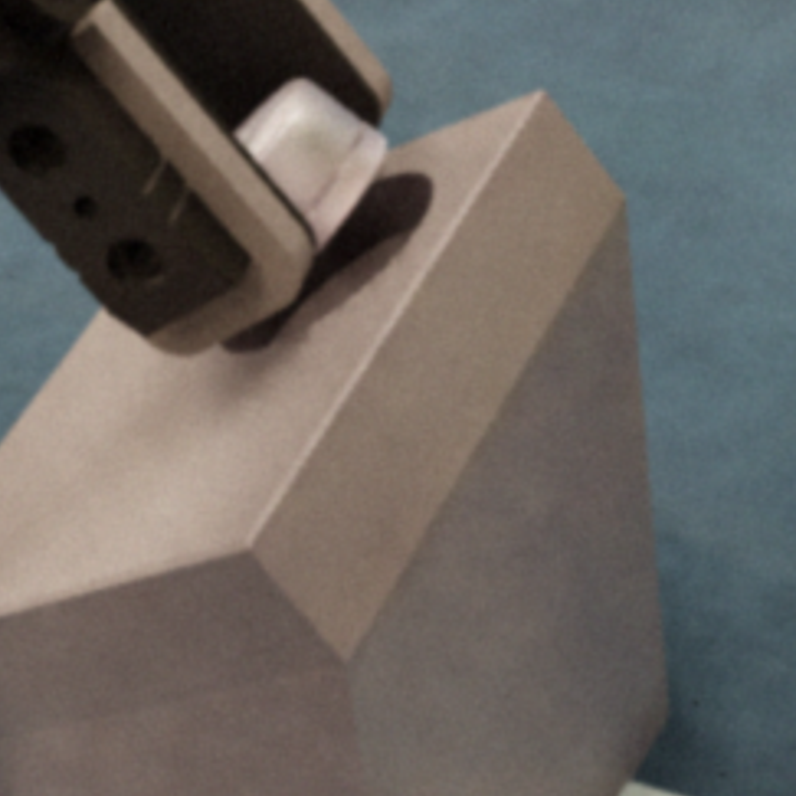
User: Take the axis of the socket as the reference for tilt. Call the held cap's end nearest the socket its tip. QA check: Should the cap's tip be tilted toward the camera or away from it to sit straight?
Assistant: The tip should be tilted 8° away from the camera.

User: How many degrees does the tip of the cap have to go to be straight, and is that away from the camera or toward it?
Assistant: 8°, away from the camera

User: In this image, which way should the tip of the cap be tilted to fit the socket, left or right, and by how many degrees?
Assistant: Left, 11 degrees

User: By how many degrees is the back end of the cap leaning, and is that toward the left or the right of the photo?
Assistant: 11°, toward the left.
